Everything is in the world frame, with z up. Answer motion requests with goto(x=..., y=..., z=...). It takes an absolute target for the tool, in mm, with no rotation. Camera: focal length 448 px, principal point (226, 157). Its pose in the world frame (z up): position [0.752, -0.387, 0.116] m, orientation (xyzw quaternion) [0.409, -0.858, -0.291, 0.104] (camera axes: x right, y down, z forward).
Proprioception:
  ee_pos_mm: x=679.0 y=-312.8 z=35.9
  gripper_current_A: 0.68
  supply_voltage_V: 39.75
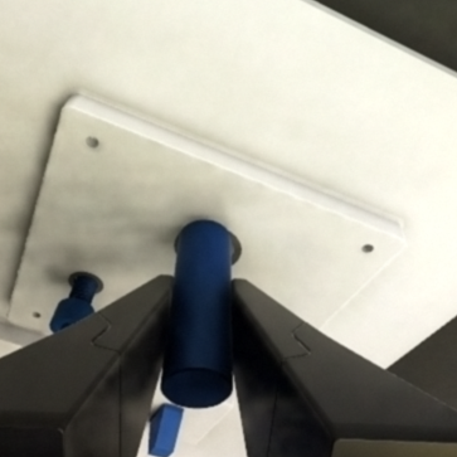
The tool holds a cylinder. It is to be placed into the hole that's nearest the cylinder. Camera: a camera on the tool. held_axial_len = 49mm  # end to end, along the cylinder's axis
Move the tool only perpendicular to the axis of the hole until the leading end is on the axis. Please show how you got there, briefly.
Now at x=679.0 y=-312.8 z=35.9
Move by x=-5.3 y=3.7 z=0.0
x: 679.0 - 5.3 = 673.7
y: -312.8 + 3.7 = -309.1
z: 35.9 + 0.0 = 35.9
Final answer: goto(x=673.7, y=-309.1, z=35.9)
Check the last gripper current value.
0.68 A
